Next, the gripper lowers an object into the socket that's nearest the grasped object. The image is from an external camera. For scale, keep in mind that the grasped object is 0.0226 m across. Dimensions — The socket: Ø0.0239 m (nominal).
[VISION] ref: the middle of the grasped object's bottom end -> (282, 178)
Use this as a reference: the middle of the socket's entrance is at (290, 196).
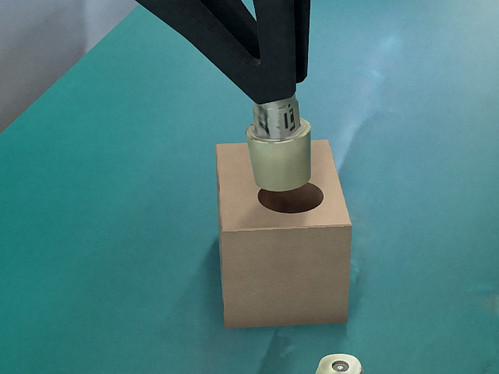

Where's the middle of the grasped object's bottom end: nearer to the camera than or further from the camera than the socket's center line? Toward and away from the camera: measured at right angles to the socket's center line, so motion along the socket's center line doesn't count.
Nearer

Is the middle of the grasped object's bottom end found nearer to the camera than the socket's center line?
Yes

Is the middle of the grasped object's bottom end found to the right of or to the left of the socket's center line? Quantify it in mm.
3 mm left

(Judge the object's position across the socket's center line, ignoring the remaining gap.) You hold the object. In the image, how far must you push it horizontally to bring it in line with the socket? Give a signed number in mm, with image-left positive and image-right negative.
-3 mm

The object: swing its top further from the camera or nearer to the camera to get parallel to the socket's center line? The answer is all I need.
Nearer

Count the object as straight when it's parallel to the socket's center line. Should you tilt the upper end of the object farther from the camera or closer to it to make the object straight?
closer

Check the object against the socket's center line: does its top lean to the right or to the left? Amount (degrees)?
5 deg left
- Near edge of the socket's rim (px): (290, 213)
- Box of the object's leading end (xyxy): [254, 165, 311, 191]
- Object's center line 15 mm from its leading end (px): (279, 140)
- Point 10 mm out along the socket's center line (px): (290, 172)
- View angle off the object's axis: 62 deg
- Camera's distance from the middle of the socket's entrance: 36.6 cm
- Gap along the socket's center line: 10 mm
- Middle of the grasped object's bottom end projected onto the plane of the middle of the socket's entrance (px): (282, 203)
